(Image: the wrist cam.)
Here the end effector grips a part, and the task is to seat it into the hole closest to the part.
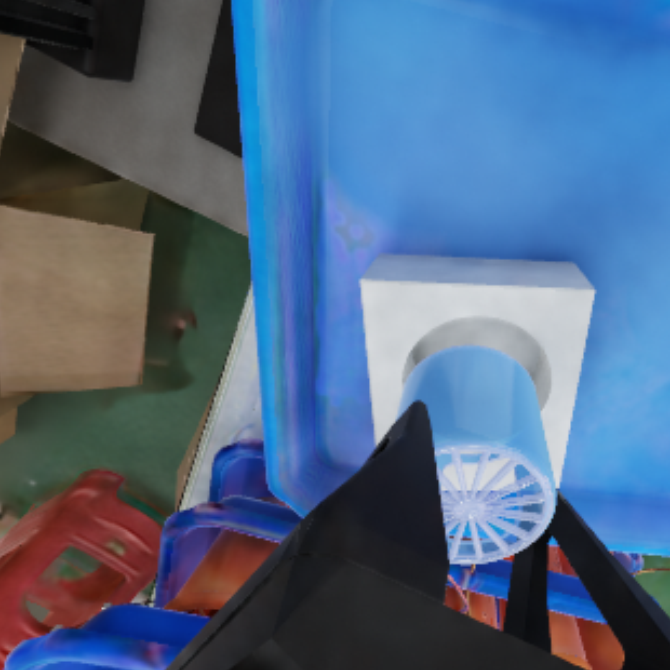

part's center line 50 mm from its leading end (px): [468, 498]
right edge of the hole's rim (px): [551, 383]

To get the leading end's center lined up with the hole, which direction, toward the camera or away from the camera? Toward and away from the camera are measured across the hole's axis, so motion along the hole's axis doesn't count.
toward
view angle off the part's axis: 35°
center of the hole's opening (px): [477, 385]
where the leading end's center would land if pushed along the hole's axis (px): [469, 401]
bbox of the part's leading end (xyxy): [401, 344, 536, 455]
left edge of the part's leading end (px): [401, 405]

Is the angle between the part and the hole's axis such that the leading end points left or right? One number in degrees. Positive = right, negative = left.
0

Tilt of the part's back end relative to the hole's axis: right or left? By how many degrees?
0°
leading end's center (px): [469, 404]

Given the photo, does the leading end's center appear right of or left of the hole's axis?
left

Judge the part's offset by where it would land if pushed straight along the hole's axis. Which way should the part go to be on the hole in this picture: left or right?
right

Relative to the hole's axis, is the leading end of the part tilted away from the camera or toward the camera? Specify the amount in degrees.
0°

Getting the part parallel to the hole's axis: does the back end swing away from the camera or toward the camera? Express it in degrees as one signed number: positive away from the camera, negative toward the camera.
0
